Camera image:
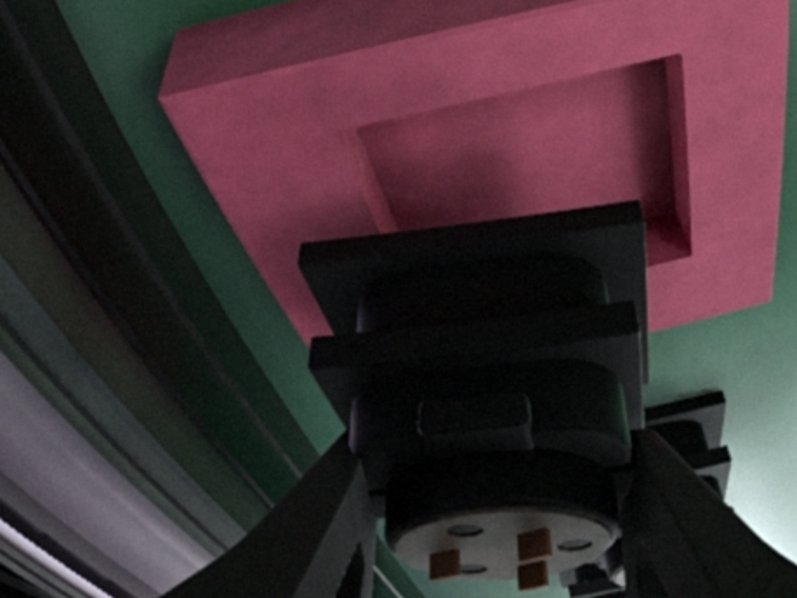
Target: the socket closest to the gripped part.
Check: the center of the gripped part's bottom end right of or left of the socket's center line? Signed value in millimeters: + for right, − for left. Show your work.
Leading end at (491, 313), socket at (534, 202)
Gap along the axis ≈ 11.6 mm
Pushed straight in, it lands at (482, 251)
Its miss has a component of 60.2 px left
Scale that way ≈ 6.77 px/mm
Offset = 60.2 / 6.77 = 8.9 mm
Answer: -8.9

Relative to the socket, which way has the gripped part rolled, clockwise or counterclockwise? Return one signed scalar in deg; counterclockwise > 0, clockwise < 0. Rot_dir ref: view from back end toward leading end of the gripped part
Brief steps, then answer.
Across its leading end, its midline runs from (342, 328) to (644, 292)
Matched to the socket, that would run from (344, 331) to (644, 289)
So it's rolled about 2° clockwise
Answer: -2

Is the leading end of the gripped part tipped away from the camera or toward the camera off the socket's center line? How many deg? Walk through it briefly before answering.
If it were straight, the gripped part would be seen about 54° from end-on
It's seen about 55° from end-on
Its back end leans 55 - 54 = 1° away from the camera, so its leading end points toward the camera
Answer: Toward, 1°

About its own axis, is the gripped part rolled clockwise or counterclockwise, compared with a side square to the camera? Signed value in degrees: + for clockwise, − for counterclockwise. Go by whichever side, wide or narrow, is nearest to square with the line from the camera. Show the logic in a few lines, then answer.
Across its leading end, its midline runs from (342, 328) to (644, 292)
Square to the camera, that would run from (338, 318) to (643, 303)
So it's rolled about 7° counterclockwise
Answer: -7

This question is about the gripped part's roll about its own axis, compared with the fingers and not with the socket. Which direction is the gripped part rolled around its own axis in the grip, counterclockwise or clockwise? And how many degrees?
Counterclockwise, 9°

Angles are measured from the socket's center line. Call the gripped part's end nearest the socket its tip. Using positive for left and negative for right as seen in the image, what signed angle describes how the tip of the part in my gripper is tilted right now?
-4°

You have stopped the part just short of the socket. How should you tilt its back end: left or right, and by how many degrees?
Right, 4°

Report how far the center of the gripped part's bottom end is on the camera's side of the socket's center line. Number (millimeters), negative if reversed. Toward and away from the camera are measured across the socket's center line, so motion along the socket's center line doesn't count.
-9.0

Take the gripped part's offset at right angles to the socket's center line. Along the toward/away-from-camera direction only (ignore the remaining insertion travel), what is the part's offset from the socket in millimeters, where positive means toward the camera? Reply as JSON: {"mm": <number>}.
{"mm": -9.0}

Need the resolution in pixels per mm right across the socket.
6.9

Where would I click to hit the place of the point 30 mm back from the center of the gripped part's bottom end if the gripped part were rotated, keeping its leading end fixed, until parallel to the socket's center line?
(519, 504)
